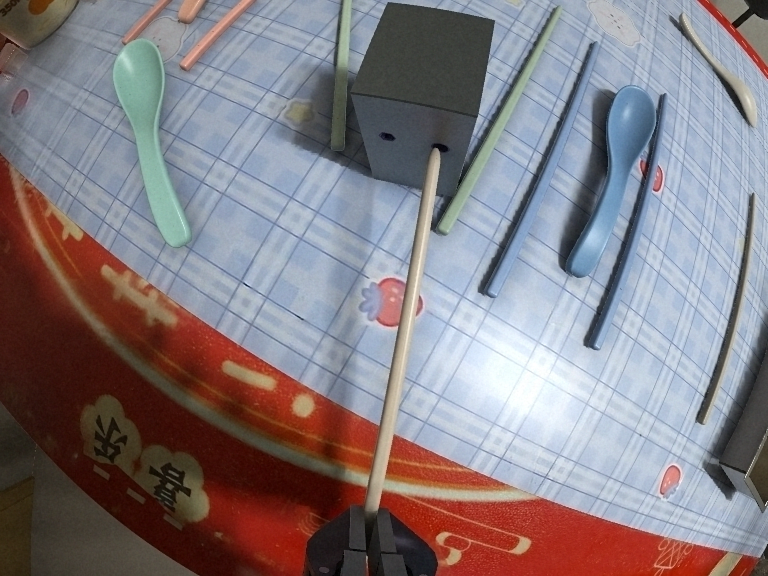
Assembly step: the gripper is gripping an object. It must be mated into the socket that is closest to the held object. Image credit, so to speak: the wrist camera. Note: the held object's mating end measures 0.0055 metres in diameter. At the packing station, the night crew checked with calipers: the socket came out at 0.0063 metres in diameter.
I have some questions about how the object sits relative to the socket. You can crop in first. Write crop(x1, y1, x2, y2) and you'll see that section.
crop(380, 120, 480, 220)
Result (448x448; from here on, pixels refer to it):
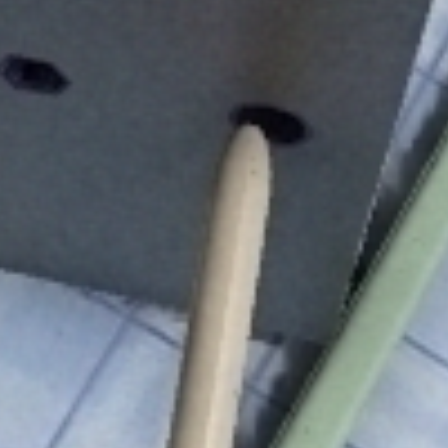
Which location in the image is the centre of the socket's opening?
(270, 125)
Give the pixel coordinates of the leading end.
(250, 124)
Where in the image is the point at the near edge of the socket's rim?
(274, 108)
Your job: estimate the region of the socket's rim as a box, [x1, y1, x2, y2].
[235, 106, 305, 143]
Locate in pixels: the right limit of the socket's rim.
(305, 134)
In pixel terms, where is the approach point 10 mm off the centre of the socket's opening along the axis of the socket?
(246, 222)
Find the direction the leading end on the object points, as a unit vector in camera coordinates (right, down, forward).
[0.17, -0.98, -0.04]
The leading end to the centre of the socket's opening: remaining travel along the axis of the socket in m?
0.0003 m
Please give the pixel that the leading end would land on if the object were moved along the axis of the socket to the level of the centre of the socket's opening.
(251, 122)
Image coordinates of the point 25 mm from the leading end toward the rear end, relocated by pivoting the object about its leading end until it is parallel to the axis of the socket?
(186, 377)
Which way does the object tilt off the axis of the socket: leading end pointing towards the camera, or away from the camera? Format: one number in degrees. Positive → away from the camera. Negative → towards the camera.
-7
